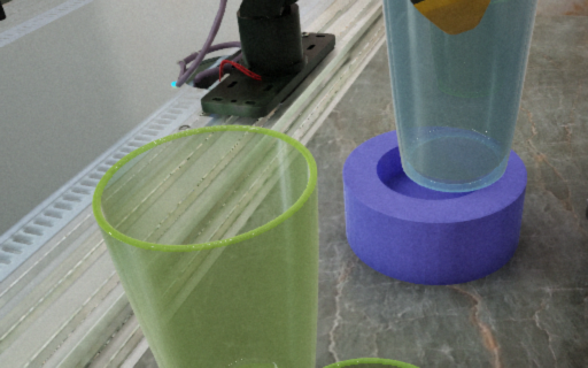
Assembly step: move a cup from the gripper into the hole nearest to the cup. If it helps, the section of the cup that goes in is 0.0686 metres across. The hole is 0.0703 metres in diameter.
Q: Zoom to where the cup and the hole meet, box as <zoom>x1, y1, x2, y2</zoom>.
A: <zoom>278, 0, 588, 310</zoom>
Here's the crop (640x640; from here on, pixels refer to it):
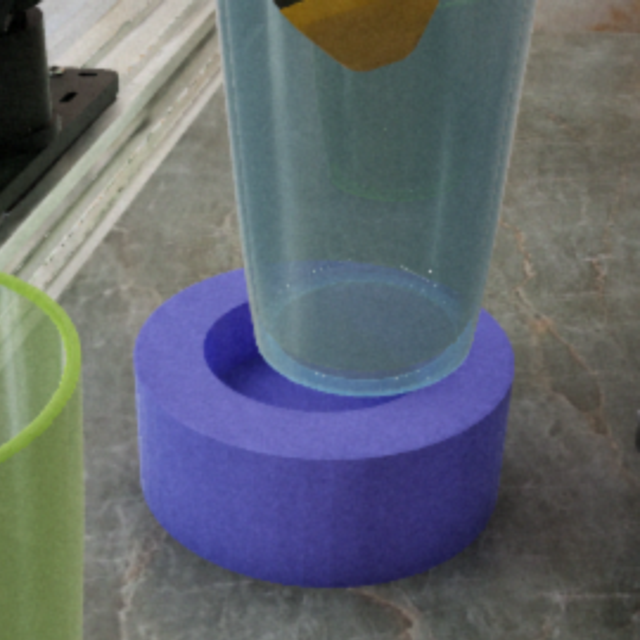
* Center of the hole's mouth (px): x=318, y=346
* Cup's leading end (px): x=361, y=335
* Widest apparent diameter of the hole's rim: 235 px
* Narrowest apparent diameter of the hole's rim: 122 px
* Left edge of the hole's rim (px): x=203, y=342
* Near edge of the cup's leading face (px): x=360, y=399
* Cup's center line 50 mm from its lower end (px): x=366, y=189
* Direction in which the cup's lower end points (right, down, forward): [0.12, 0.80, 0.58]
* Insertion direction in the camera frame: [0.09, 0.83, 0.54]
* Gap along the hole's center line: 4 mm
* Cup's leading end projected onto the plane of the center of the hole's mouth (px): x=361, y=345
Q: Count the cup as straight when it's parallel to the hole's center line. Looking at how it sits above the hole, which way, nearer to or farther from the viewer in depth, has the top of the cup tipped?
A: Toward the viewer
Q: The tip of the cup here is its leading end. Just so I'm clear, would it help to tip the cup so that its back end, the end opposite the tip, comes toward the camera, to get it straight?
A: No
